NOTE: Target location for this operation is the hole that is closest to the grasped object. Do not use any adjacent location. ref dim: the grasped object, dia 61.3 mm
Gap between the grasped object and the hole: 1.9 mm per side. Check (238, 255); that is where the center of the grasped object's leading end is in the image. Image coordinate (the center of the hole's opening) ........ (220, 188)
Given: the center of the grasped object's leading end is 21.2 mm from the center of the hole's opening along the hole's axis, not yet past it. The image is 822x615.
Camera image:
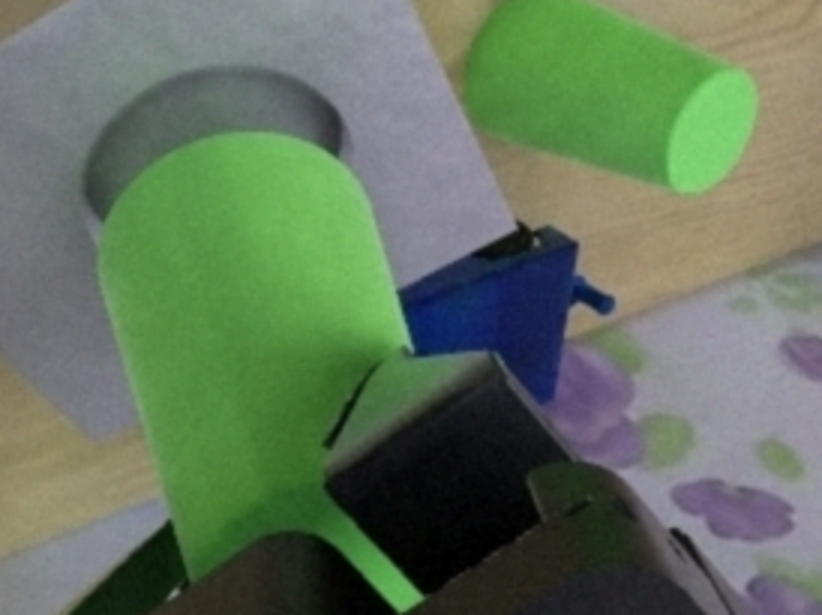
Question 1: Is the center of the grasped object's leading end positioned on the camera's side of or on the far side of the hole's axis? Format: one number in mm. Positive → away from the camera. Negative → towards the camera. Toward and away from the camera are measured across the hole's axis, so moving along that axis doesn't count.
+2.8

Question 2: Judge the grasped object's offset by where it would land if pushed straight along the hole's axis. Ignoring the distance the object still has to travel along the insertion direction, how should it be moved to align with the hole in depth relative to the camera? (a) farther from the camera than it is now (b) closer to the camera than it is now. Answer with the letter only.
b

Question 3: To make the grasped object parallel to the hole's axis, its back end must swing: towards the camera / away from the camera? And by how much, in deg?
4.4° away

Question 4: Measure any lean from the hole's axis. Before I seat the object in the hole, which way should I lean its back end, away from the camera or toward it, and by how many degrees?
Away from the camera, by 4.4 degrees.
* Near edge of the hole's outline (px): (187, 71)
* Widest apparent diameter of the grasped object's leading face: 280 px
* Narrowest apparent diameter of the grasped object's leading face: 224 px
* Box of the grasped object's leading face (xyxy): [98, 131, 373, 361]
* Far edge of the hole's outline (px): (248, 287)
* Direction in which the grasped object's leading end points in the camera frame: [-0.17, -0.56, 0.81]
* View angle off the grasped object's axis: 36.7°
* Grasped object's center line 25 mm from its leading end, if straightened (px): (260, 333)
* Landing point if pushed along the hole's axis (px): (222, 198)
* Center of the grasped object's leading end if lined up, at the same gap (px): (236, 245)
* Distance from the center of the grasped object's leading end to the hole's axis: 2.9 mm
